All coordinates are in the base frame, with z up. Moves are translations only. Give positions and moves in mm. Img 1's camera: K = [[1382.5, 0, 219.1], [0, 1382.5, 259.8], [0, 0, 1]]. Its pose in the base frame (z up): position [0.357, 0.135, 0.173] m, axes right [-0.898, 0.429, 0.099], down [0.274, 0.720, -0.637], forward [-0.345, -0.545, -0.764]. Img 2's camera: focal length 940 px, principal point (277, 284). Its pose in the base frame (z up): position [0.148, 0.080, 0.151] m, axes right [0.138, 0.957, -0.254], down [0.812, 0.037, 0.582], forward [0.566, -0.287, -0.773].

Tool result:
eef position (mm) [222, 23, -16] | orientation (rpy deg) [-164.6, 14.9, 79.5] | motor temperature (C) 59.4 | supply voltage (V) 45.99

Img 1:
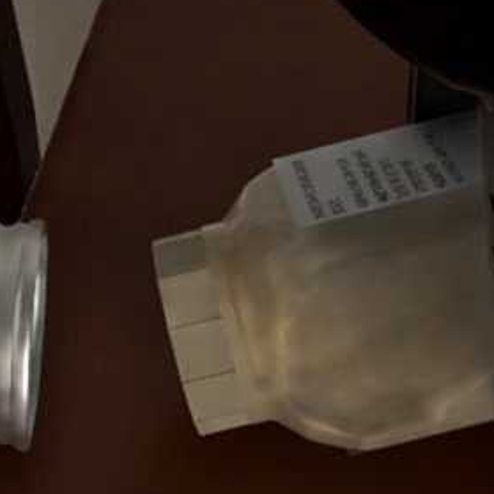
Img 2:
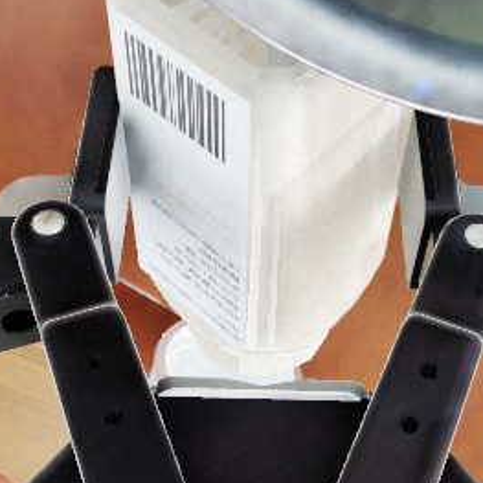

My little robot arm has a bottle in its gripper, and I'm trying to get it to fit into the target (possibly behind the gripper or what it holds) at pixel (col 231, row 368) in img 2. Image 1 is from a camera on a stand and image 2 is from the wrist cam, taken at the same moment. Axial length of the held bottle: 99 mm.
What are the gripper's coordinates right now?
[222, 23, -16]
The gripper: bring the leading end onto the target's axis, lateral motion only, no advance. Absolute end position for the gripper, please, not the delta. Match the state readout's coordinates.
[221, 22, -20]
